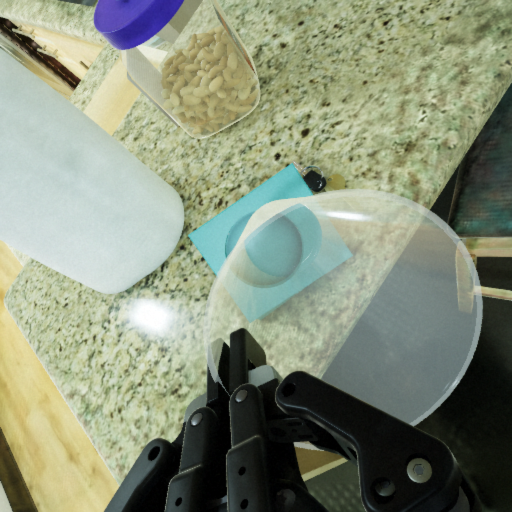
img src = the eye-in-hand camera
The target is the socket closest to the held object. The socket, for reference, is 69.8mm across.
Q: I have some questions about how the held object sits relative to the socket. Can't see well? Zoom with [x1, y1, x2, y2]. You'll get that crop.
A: [160, 100, 410, 350]
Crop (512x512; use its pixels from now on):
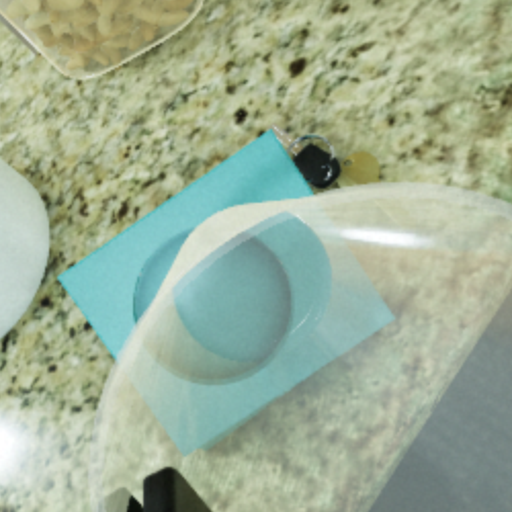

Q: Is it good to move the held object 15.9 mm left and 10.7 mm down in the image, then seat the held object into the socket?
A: No. Swing the held object's back end 4° left and 6° up in the image, pivoting on its leading end. Then make that move, and slide it straight in.

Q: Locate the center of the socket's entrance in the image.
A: [213, 306]

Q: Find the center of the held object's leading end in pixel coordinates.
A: [251, 283]

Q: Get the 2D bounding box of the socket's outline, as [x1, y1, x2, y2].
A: [133, 225, 294, 385]

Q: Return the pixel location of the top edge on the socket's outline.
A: [213, 225]

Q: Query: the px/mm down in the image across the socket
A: 2.3

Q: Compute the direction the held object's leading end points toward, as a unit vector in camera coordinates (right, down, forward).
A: [-0.06, -0.24, 0.97]

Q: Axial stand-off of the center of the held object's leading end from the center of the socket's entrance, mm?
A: Hard to tell from nearly end-on: roughly 0 to 22 mm. A side view would settle it.

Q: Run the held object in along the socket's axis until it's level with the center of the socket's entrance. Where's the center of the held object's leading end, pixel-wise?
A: [250, 282]
